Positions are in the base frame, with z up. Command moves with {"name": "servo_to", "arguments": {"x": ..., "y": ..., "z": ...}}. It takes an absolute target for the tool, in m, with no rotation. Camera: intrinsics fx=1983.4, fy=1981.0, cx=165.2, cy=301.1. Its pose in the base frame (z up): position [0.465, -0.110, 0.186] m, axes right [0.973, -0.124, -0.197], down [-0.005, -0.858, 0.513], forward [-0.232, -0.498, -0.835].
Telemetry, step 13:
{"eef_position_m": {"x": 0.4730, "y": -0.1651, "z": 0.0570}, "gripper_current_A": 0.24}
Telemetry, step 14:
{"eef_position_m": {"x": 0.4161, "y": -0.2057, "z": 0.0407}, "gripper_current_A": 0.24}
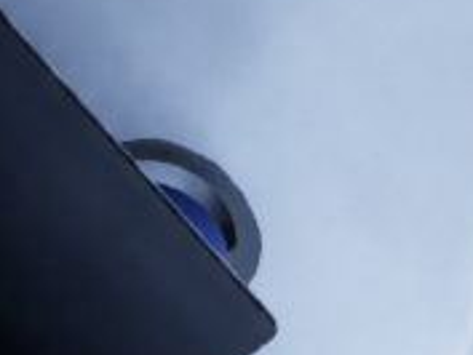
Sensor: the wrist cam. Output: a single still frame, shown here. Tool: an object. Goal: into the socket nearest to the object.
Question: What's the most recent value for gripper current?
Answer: 0.24 A

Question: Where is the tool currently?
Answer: {"x": 0.4161, "y": -0.2057, "z": 0.0407}

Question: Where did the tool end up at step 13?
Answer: {"x": 0.4730, "y": -0.1651, "z": 0.0570}

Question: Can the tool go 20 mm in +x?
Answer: {"name": "servo_to", "arguments": {"x": 0.4361, "y": -0.2057, "z": 0.0407}}

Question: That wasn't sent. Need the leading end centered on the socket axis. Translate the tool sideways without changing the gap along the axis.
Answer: {"name": "servo_to", "arguments": {"x": 0.4156, "y": -0.2061, "z": 0.0407}}
